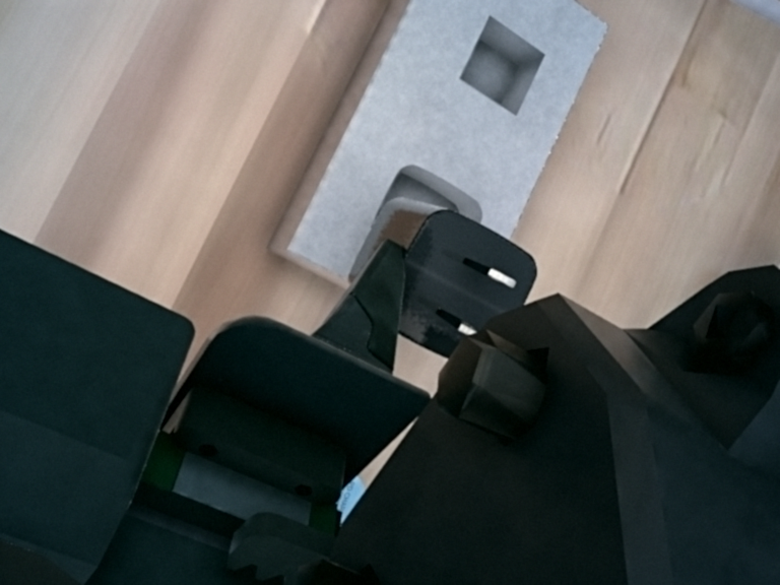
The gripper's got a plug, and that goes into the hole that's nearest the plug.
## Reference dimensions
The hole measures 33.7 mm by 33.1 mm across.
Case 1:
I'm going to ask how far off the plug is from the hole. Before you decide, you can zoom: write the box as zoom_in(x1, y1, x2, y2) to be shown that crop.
zoom_in(200, 70, 590, 460)
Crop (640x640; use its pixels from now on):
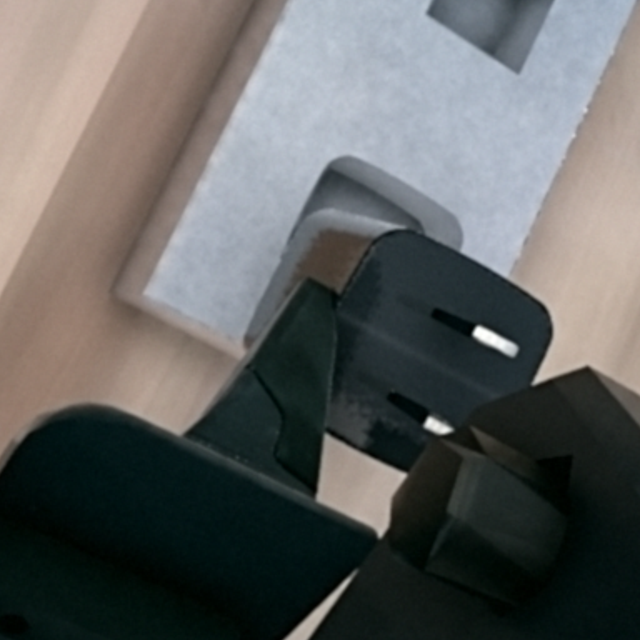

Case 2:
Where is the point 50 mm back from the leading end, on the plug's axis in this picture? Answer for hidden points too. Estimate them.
(461, 381)

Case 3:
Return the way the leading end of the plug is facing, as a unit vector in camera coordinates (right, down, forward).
[-0.25, -0.19, 0.95]

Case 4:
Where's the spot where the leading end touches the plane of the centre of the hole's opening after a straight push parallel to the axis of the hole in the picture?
(291, 314)

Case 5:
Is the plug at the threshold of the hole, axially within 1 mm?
no

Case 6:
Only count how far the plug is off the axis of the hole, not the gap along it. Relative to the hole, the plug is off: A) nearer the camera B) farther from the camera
A

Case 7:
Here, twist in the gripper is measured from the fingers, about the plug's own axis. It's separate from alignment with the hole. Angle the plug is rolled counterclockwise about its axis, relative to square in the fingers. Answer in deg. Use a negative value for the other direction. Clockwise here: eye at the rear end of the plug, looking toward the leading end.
1

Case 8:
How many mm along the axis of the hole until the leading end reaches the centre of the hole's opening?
30.4 mm

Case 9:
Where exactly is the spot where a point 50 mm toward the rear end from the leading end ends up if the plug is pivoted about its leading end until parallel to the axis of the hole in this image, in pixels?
(496, 331)

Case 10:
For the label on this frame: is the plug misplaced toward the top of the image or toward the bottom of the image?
Bottom

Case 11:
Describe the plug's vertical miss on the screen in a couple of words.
Too far down

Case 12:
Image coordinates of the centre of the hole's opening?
(371, 258)

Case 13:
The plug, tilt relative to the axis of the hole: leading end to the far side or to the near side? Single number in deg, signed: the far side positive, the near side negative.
5

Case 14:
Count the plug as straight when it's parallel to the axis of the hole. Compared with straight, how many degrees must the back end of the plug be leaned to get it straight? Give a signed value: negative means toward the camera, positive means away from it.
+5°

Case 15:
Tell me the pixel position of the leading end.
(350, 319)

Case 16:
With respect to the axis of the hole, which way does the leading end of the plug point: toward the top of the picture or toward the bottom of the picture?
up
